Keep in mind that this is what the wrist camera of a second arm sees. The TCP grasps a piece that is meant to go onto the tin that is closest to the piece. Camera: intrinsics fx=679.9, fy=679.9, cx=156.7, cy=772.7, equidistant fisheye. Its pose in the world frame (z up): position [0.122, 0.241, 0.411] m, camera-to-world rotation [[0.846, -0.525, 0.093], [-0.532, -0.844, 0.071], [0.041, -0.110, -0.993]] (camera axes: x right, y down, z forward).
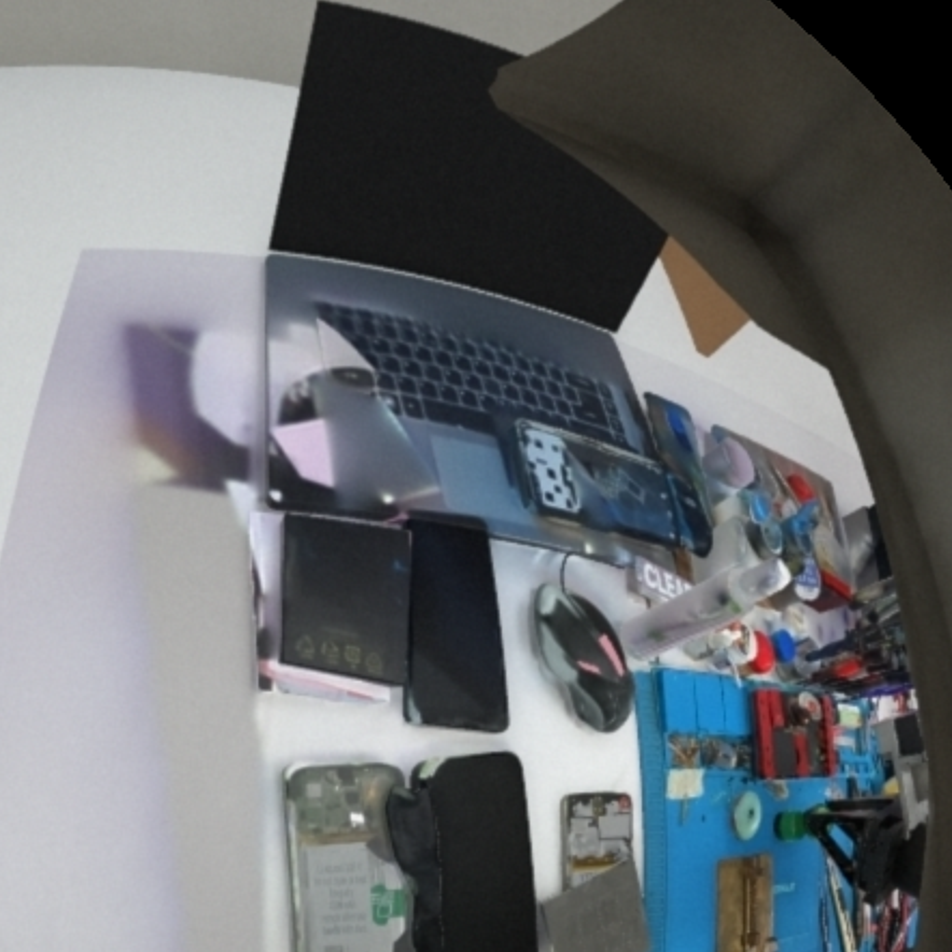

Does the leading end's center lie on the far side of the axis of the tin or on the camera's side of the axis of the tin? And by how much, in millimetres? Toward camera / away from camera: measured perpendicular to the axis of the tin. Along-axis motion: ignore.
Hard to tell from this view: somewhere between 7 mm to the far side and 24 mm to the far side. A closer look or another angle would help.
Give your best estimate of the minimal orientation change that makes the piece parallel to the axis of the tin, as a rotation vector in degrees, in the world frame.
[16, -5, 0]
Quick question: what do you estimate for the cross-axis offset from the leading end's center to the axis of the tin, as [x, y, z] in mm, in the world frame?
[-7.7, 5.6, 0.0]
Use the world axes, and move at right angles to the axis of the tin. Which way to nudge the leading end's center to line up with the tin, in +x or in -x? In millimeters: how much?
Hard to tell from this view: somewhere between 13 mm -x and 1 mm -x. I'd look again from closer, or from another side.
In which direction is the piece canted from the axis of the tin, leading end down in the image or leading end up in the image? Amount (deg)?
16 degrees down
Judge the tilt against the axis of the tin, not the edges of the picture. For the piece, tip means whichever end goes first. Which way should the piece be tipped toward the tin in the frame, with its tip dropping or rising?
rising
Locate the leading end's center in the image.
(812, 824)
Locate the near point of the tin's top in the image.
(791, 825)
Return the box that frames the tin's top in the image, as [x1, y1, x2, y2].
[792, 810, 806, 840]
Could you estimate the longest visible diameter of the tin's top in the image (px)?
30
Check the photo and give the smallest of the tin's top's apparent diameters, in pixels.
14
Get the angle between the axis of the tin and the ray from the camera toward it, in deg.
56
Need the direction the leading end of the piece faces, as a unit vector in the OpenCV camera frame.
[0.04, 0.38, 0.92]
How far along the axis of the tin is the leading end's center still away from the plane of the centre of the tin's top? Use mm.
Hard to tell at this size: about 0 to 18 mm. A closer look would help.
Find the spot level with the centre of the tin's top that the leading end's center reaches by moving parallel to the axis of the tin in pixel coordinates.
(804, 825)
